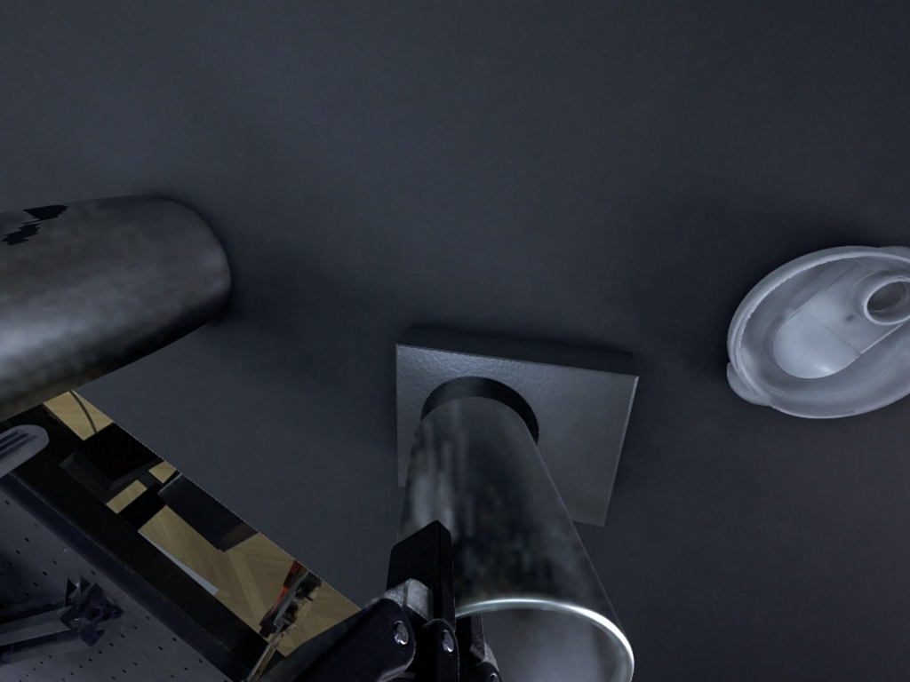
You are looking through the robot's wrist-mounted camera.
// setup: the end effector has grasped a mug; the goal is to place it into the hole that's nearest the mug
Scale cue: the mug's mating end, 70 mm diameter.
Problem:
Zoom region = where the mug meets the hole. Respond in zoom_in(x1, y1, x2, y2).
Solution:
zoom_in(180, 220, 630, 670)
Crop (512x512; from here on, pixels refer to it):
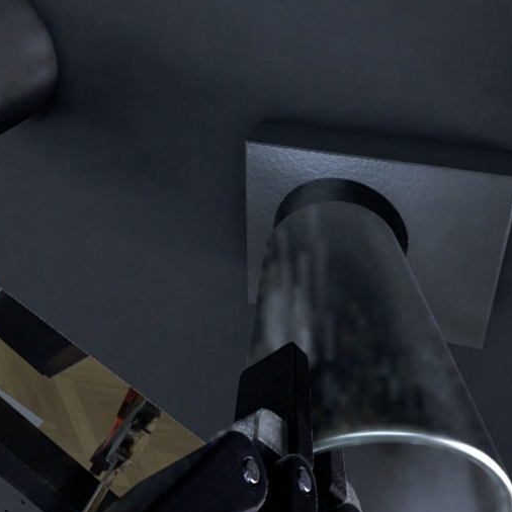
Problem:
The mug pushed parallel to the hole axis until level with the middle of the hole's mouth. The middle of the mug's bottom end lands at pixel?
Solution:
(334, 246)
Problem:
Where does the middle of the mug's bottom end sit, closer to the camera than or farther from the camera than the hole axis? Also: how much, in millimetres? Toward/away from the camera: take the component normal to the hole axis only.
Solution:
5.7 mm farther
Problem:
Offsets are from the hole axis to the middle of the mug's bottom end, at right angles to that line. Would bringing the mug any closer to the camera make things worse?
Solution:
No
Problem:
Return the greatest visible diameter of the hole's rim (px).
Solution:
137
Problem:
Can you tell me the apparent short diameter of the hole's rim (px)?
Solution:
112
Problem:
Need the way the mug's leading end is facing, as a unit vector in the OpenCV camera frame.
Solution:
[-0.06, -0.42, 0.91]
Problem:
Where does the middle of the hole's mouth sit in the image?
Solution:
(338, 238)
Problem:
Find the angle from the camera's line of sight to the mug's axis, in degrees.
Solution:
38
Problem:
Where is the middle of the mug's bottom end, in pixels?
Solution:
(330, 256)
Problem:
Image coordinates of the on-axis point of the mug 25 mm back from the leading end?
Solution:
(335, 290)
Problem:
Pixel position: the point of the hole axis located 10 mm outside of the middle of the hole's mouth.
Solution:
(335, 249)
